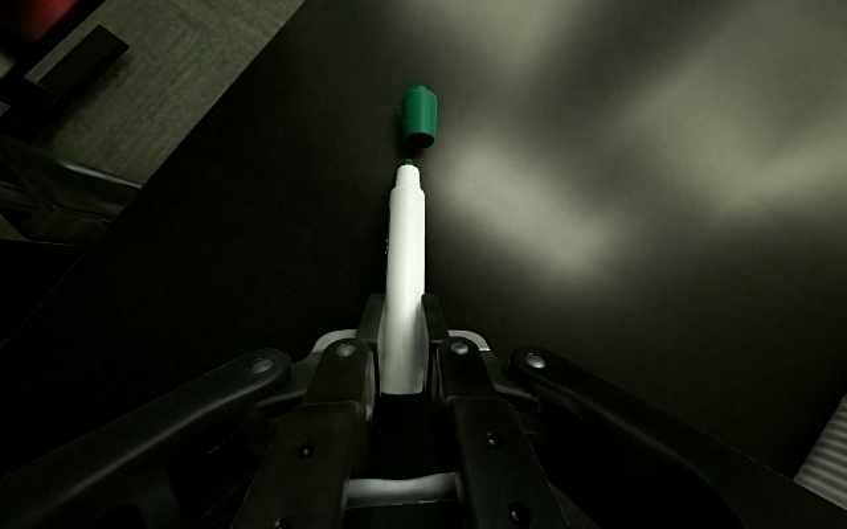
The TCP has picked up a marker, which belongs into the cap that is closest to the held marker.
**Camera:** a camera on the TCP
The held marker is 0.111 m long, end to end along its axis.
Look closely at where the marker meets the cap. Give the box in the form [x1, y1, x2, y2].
[320, 110, 460, 250]
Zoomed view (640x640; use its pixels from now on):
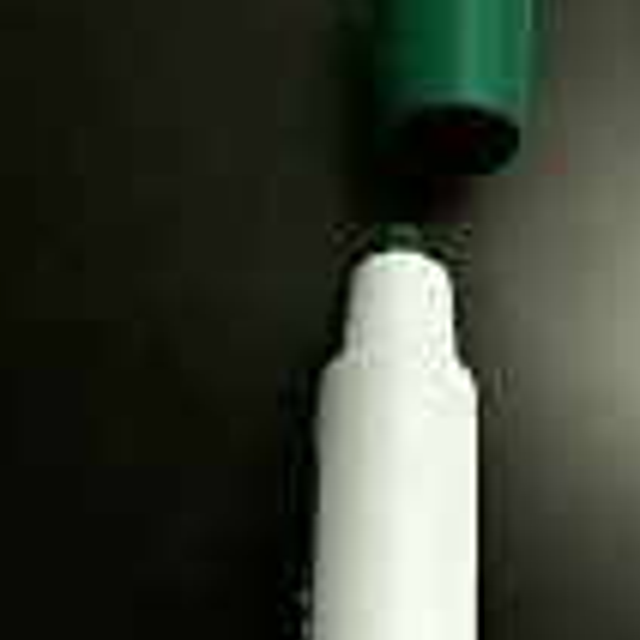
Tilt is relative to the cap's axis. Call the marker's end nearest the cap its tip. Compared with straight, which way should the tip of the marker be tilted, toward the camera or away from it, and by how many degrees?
Toward the camera, 14°
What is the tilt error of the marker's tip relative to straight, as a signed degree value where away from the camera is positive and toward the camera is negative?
+14°
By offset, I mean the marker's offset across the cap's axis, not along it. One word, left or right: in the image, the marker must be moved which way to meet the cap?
right
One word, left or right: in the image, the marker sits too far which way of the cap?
left
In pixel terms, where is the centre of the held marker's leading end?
(403, 230)
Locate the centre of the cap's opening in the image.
(451, 145)
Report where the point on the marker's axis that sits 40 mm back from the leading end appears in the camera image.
(392, 543)
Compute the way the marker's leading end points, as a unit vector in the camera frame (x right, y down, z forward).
[0.01, -0.96, 0.29]
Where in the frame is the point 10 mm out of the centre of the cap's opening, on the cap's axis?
(449, 228)
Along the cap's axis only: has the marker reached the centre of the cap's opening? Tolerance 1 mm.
no
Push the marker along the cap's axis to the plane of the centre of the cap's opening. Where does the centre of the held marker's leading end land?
(405, 144)
